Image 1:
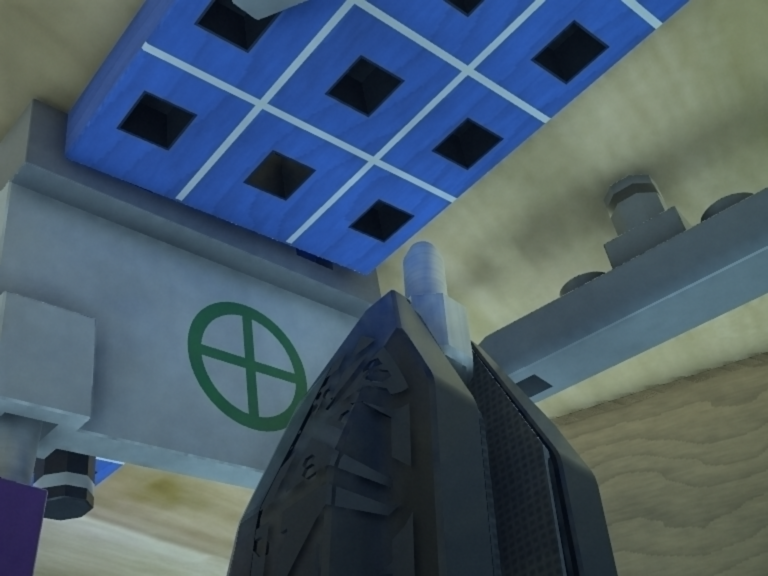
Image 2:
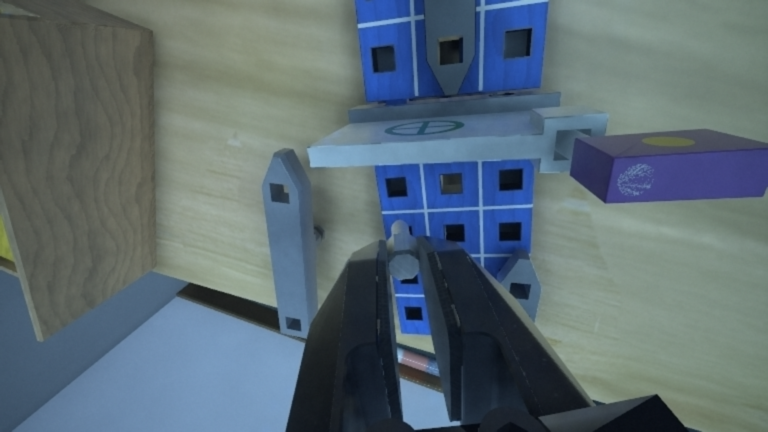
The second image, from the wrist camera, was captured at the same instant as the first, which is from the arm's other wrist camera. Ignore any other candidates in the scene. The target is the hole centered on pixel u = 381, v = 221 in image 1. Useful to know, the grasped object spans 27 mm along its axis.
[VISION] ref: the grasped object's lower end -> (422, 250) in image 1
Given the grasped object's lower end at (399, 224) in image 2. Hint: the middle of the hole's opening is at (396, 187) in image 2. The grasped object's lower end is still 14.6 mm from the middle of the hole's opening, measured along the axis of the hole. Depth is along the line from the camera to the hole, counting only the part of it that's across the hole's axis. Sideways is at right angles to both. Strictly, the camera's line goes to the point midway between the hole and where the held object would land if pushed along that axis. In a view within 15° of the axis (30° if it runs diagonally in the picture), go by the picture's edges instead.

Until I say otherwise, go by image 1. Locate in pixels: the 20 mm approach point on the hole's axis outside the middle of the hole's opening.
(399, 313)
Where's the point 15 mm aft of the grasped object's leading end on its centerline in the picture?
(428, 316)
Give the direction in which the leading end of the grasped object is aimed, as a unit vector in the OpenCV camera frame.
[-0.03, -0.68, 0.73]
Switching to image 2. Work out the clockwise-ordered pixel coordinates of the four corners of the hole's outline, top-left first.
(385, 179), (404, 177), (407, 195), (388, 197)
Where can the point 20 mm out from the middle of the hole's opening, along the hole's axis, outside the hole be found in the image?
(386, 206)
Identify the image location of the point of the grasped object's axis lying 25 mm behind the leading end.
(403, 263)
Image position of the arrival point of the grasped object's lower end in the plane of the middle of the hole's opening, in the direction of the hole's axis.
(405, 208)
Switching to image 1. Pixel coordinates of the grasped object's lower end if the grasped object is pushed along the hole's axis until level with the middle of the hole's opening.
(406, 183)
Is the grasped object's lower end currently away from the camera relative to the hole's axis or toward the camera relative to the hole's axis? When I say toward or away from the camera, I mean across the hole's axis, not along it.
Toward
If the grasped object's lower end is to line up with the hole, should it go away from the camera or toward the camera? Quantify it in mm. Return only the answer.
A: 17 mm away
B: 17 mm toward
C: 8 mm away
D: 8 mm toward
C
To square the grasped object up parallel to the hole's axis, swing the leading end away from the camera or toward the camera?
Toward
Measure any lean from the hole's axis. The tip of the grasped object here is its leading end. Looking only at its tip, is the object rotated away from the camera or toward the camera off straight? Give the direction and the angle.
Away from the camera, 12°
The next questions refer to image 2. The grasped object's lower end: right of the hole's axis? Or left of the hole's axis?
Right
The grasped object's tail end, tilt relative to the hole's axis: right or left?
Right
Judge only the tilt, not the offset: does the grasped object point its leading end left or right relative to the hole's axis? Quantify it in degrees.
Left, 13°
